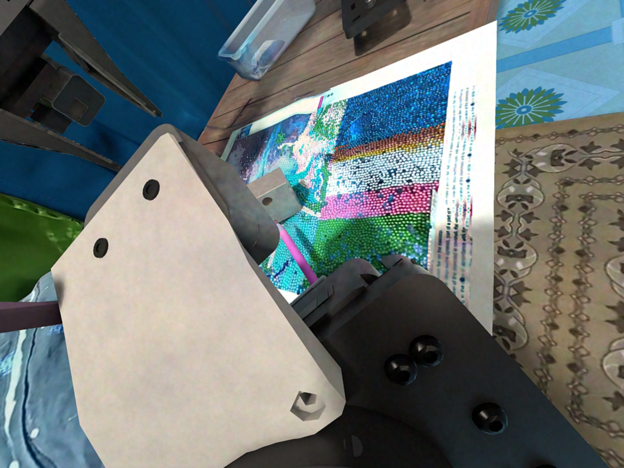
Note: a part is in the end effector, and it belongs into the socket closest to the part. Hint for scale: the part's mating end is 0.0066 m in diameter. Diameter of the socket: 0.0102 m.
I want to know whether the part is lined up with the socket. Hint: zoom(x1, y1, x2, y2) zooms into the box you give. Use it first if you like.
zoom(220, 170, 320, 270)
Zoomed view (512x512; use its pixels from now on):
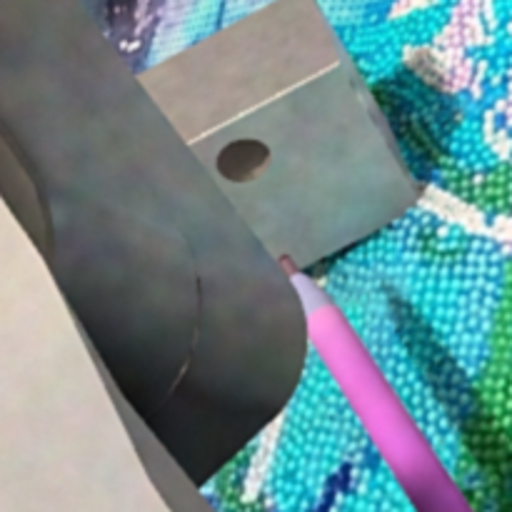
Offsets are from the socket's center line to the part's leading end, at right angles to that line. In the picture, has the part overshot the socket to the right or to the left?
It has overshot to the right.
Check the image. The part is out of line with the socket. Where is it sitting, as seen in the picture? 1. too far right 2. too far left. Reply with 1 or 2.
1
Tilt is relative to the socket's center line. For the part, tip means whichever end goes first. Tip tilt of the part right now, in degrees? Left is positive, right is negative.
+11.1°
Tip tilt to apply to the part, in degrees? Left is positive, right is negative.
-11.1°
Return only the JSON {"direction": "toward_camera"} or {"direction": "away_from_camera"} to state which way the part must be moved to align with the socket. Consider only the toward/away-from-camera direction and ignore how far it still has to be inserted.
{"direction": "toward_camera"}
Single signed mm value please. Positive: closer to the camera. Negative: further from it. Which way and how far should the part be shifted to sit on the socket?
8.1
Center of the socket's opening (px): (244, 160)
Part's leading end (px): (283, 258)
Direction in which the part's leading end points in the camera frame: [-0.50, -0.67, 0.55]
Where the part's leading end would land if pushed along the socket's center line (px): (261, 189)
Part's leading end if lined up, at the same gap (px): (265, 230)
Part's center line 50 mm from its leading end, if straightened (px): (356, 489)
